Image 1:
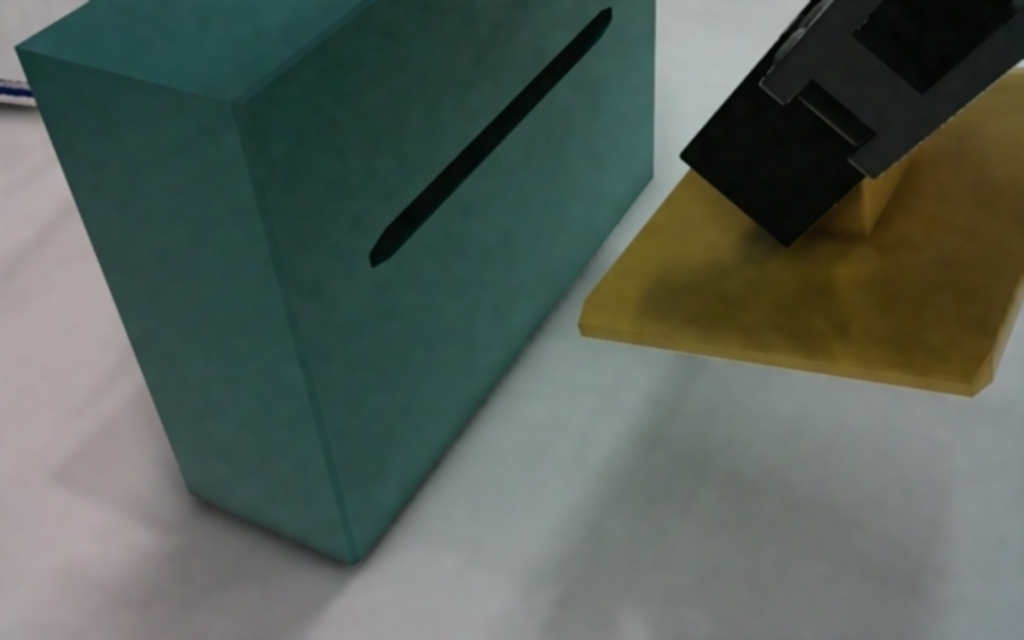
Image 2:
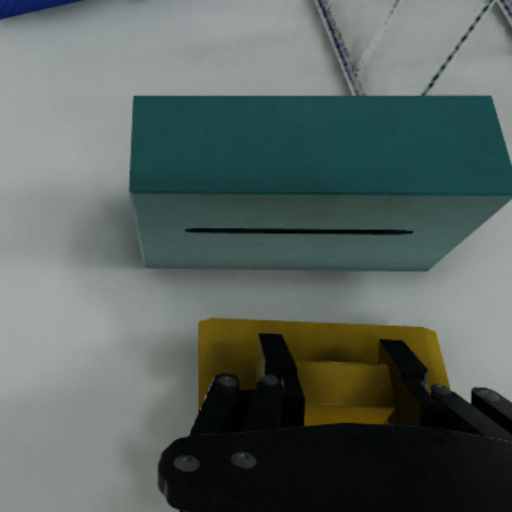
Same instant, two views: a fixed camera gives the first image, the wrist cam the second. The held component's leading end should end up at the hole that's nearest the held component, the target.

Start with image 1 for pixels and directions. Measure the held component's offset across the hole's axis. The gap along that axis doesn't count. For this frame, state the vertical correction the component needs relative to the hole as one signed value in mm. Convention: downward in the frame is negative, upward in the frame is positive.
+3 mm
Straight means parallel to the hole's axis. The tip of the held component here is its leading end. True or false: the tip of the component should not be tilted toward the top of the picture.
False
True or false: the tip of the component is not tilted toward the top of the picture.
True
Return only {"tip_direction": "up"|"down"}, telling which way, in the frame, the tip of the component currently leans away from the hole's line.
{"tip_direction": "down"}
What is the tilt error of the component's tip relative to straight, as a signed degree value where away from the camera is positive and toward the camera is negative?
+8°
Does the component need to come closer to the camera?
Yes.
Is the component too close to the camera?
No.
